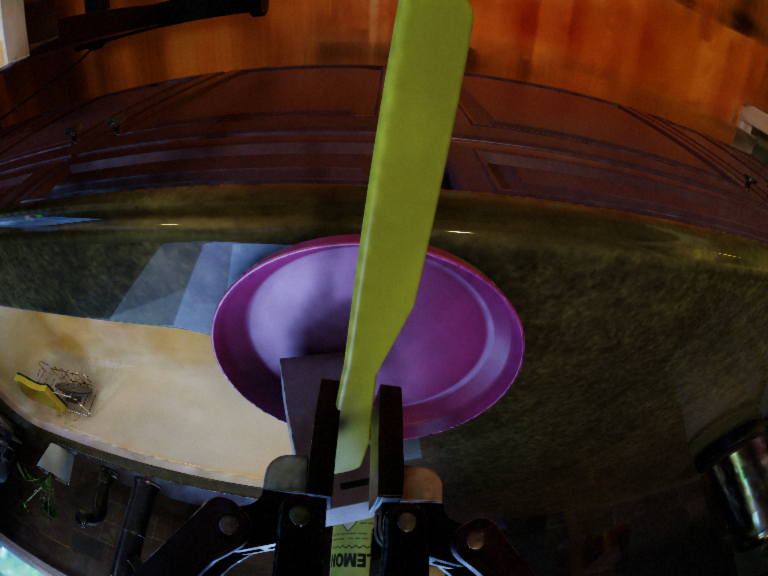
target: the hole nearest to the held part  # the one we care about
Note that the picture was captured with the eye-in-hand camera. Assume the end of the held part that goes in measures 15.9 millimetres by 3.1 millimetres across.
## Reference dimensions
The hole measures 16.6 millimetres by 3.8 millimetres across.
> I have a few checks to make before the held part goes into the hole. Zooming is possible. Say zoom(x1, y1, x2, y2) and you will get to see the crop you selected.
zoom(290, 400, 390, 500)
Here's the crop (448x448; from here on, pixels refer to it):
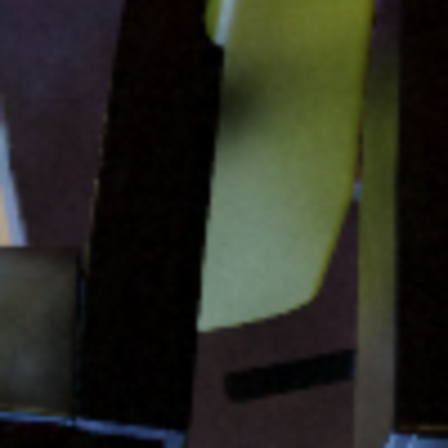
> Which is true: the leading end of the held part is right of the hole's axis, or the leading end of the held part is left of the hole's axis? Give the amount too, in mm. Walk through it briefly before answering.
Leading end at [243, 311], hole at [296, 375]
Gap along the axis ≈ 25.2 mm
Pushed straight in, it lands at [226, 384]
Its miss has a component of 64.2 px left
Scale that way ≈ 8.96 px/mm
Offset = 64.2 / 8.96 = 7.2 mm
Answer: 7.2 mm left
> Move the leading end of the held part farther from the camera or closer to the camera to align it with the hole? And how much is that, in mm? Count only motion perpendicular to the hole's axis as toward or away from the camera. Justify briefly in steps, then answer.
Leading end at [243, 311], hole at [296, 375]
Gap along the axis ≈ 25.2 mm
Pushed straight in, it lands at [226, 384]
Its miss has a component of 28.3 px closer to the camera
Scale that way ≈ 8.1 px/mm
Offset = 28.3 / 8.1 = 3.5 mm
Answer: 3.5 mm farther
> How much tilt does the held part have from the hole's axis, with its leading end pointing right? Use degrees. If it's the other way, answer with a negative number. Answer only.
1
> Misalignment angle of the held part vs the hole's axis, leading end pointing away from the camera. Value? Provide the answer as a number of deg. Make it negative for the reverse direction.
1
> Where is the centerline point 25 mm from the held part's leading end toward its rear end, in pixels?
[259, 220]
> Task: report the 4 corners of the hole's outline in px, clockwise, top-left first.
[220, 373], [362, 346], [371, 376], [228, 404]
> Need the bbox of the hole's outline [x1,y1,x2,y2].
[220, 346, 371, 404]
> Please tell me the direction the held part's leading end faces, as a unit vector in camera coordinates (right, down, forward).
[-0.15, 0.73, 0.67]
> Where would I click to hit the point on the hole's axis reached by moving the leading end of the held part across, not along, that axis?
[322, 301]
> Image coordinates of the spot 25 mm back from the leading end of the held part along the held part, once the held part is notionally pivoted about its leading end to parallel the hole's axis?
[266, 215]
